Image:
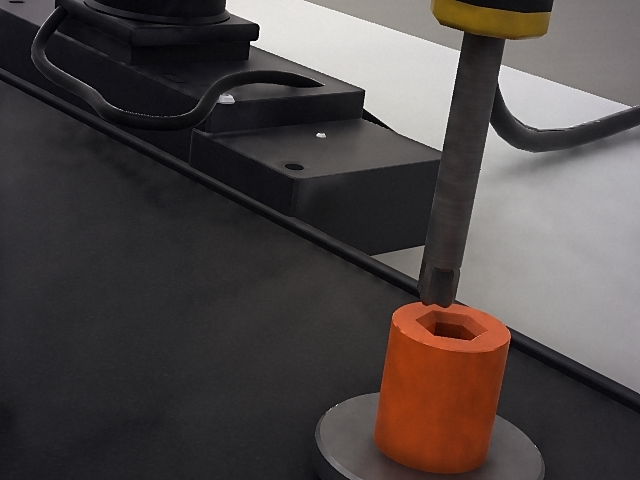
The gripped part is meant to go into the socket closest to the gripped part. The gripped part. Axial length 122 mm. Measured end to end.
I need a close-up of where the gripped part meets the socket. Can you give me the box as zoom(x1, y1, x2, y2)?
zoom(380, 190, 560, 370)
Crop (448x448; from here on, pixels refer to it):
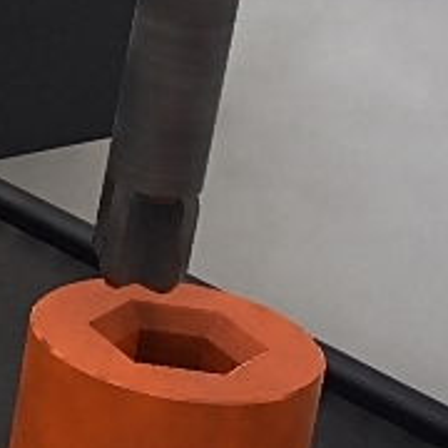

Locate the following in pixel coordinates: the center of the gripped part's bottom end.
(135, 280)

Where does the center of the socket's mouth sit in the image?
(178, 336)

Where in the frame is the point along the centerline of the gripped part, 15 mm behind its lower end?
(163, 128)

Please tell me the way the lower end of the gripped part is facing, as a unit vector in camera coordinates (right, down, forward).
[-0.15, 0.93, 0.33]

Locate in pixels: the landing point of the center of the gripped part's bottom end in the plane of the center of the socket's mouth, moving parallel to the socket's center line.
(123, 344)

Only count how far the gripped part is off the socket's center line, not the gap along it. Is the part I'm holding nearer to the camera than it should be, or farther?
It's nearer than it should be.

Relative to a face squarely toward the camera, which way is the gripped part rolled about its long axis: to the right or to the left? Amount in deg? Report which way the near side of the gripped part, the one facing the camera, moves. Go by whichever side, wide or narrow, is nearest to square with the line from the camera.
11 deg right

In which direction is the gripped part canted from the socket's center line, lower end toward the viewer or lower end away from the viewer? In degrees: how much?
1 deg toward

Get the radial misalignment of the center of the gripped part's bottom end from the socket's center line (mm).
6.4
